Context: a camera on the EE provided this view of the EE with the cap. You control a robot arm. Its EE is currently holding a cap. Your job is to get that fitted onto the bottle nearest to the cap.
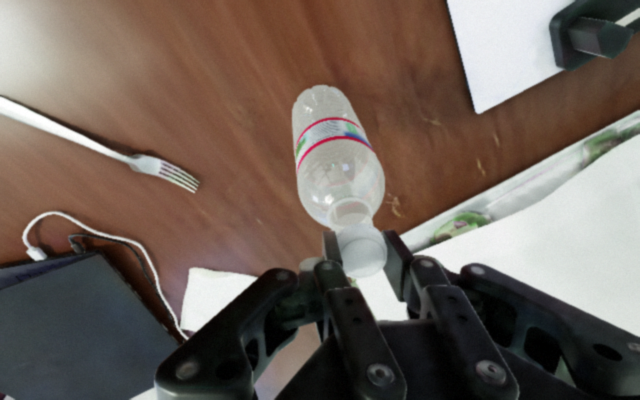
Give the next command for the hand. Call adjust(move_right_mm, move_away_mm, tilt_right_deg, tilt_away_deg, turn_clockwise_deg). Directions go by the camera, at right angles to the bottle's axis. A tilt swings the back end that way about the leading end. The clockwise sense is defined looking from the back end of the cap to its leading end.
adjust(-0.2, 2.0, -1, 14, 0)
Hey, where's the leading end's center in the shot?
[358, 246]
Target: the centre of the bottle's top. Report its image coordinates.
[353, 228]
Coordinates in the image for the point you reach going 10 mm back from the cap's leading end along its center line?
[361, 256]
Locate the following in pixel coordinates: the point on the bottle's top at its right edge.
[373, 223]
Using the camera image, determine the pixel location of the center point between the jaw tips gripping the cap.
[357, 245]
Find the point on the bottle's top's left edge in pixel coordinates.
[333, 233]
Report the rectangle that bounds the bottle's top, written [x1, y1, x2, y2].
[332, 212, 373, 243]
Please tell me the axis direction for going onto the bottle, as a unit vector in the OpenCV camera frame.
[-0.10, -0.59, 0.80]
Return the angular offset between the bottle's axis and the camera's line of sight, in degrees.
43
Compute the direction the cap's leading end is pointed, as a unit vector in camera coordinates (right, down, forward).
[-0.05, -0.39, 0.92]
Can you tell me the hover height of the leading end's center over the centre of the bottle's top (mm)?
17
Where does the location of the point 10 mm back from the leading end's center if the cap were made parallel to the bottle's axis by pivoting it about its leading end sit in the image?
[362, 259]
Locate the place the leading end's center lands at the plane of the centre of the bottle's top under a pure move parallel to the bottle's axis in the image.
[352, 226]
